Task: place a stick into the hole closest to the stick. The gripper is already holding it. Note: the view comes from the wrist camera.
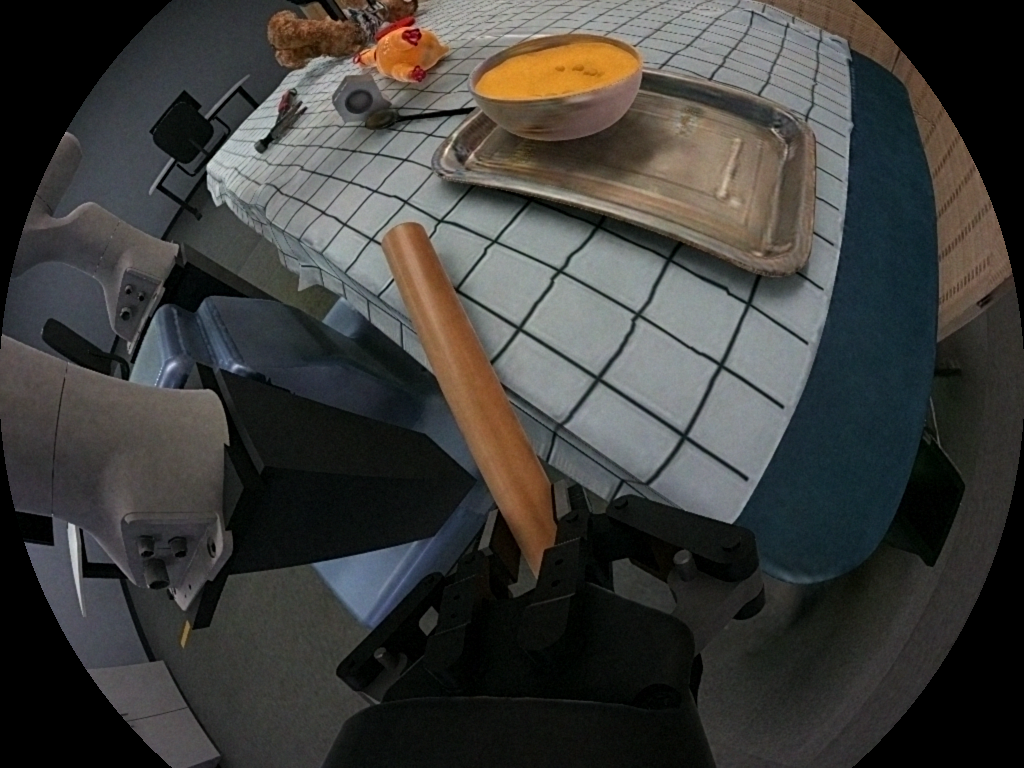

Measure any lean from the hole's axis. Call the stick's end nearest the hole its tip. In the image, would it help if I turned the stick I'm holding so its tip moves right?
Yes
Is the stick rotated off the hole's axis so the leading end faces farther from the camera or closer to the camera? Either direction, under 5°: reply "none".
closer
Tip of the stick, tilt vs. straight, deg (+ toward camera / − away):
12°
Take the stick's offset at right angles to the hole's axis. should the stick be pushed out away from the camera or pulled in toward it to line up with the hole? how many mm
pulled in toward the camera, 10.0 mm
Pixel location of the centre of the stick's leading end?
(402, 237)
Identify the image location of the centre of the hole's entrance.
(358, 101)
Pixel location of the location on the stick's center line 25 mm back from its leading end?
(416, 269)
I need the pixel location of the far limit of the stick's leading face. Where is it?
(406, 249)
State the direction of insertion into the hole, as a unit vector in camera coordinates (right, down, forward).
[-0.39, -0.85, 0.35]
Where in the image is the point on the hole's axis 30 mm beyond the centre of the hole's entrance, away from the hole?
(361, 109)
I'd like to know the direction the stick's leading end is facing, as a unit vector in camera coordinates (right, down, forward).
[-0.44, -0.88, 0.15]
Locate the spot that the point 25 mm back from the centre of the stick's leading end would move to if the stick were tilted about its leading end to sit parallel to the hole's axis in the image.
(412, 265)
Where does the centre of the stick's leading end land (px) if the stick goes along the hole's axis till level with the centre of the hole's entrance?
(362, 108)
